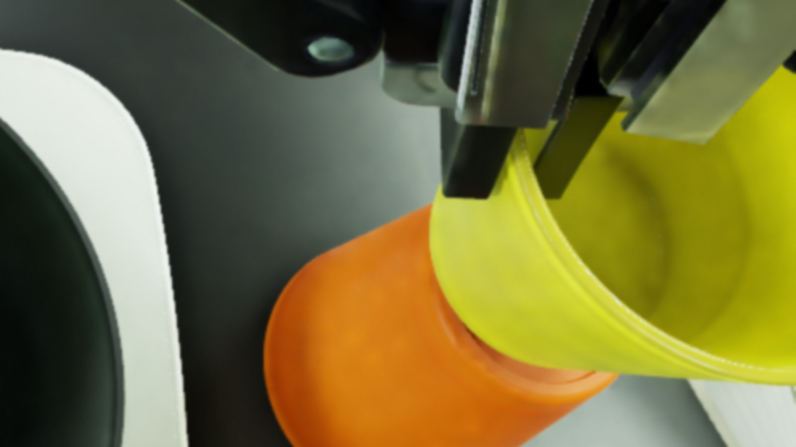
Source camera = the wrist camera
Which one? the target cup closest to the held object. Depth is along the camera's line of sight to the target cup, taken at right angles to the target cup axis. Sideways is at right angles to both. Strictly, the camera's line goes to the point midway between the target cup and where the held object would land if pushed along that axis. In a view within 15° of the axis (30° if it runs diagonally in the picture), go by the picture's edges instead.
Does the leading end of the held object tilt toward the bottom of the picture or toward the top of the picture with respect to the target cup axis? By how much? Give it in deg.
Up, 1 degree
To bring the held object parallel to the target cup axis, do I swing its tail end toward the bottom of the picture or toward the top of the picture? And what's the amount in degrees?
Up, 1 degree
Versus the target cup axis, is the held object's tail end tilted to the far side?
No
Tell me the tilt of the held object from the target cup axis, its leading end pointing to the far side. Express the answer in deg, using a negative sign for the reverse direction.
13
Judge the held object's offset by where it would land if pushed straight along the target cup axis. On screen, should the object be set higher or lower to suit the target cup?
lower
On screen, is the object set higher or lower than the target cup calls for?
higher
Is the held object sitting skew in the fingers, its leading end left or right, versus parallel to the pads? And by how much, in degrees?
Left, 9 degrees
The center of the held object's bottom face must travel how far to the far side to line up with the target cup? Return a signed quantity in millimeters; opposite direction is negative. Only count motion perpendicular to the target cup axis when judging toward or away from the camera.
0.4
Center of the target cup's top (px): (540, 283)
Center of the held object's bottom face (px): (549, 243)
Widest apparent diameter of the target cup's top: 242 px
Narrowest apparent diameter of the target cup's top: 194 px
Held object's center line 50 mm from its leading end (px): (657, 179)
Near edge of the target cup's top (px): (452, 337)
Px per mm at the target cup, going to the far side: 3.6
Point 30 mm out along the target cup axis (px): (618, 238)
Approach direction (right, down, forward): [-0.32, 0.34, 0.89]
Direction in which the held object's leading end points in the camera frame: [-0.14, 0.22, 0.96]
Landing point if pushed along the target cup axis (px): (523, 260)
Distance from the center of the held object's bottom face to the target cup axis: 6.4 mm
